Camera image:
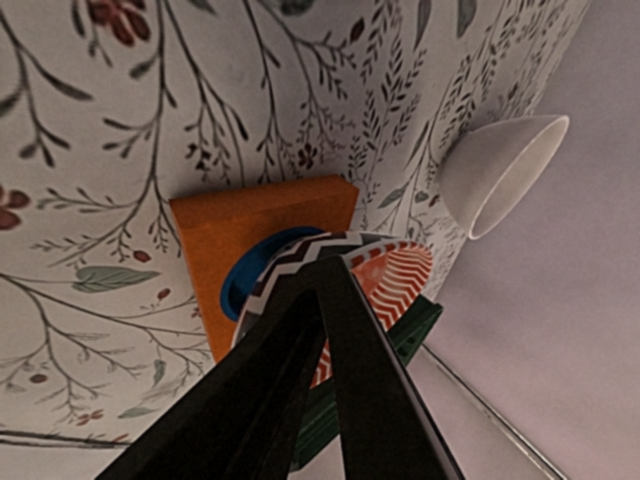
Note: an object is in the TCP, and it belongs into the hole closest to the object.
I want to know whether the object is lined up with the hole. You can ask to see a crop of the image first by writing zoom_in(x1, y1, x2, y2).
zoom_in(140, 130, 380, 370)
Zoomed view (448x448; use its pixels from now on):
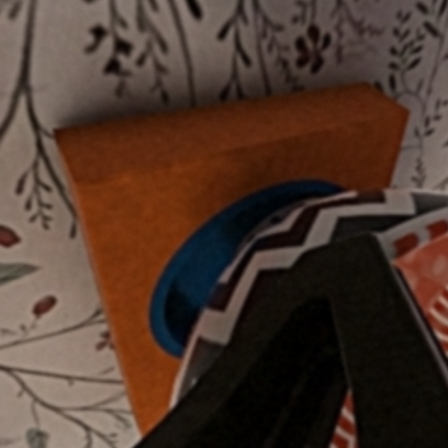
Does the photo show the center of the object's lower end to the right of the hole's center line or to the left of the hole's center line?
Right
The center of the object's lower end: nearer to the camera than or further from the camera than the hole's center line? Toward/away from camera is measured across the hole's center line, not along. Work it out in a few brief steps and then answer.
Leading end at (294, 253), hole at (269, 278)
Gap along the axis ≈ 3.4 mm
Pushed straight in, it lands at (289, 247)
Its miss has a component of 12.0 px nearer to the camera
Scale that way ≈ 1.63 px/mm
Offset = 12.0 / 1.63 = 7.4 mm
=> Nearer
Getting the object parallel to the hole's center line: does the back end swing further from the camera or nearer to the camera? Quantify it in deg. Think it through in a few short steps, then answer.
Leading end at (294, 253)
10 mm back along its center line: (308, 274)
If it were straight, that would be at (310, 273)
The difference has a component of 0.1 px further from the camera
At about 1.6 px/mm, that's 0.1 / 1.6 = 0.1 mm
Its back end leans asin(0.1 / 10) = 1° that way, so its leading end points nearer to the camera
=> Nearer, 1 degree
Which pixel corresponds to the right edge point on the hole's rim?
(350, 215)
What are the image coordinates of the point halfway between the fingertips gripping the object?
(353, 264)
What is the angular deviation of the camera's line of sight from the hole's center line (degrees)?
55 degrees
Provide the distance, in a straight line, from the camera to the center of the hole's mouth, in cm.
16.3 cm
